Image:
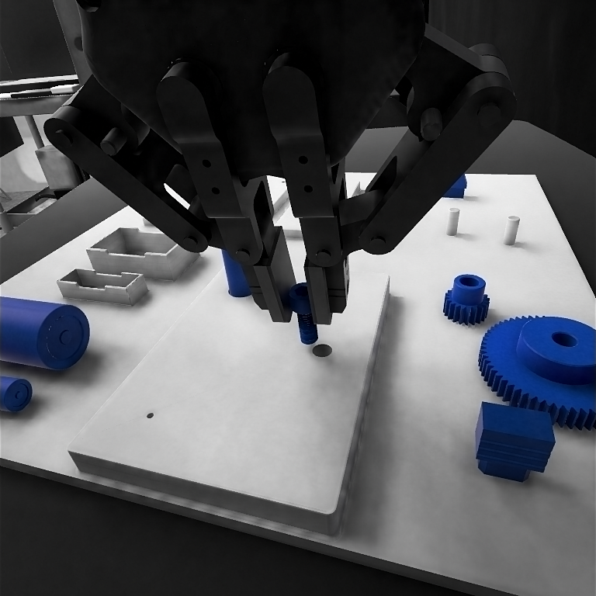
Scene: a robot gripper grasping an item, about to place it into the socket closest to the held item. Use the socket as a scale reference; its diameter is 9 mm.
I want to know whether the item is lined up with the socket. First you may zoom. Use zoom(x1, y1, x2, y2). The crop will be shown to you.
zoom(250, 270, 370, 390)
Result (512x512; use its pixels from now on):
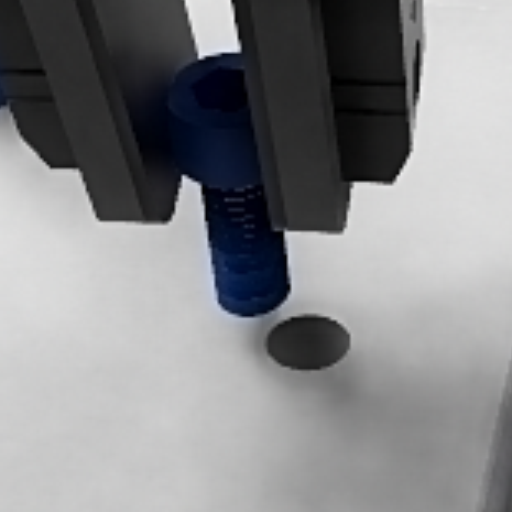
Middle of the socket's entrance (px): [308, 341]
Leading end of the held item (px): [253, 292]
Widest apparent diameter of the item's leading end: 75 px
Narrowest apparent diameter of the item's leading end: 52 px
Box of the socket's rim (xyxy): [267, 314, 349, 368]
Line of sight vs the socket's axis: 49.5 degrees
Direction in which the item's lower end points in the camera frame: [0.11, 0.78, 0.61]
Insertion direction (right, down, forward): [0.08, 0.83, 0.55]
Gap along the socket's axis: 4 mm
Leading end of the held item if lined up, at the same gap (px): [306, 311]
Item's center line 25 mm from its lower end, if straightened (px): [237, 100]
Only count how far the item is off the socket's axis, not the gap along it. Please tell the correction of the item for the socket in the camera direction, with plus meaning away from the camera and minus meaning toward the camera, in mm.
-4 mm
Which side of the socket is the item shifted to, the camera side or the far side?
The far side, 4 mm.
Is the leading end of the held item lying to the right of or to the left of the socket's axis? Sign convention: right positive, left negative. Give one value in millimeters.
-6
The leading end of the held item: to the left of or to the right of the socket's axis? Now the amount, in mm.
Left, 6 mm
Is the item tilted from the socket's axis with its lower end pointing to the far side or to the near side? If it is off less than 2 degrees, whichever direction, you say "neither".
Far side
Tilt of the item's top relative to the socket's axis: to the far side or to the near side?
Near side
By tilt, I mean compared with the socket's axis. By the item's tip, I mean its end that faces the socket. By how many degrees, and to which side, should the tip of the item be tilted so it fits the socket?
1.8° to the left
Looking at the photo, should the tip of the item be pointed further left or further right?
It should be pointed further left.
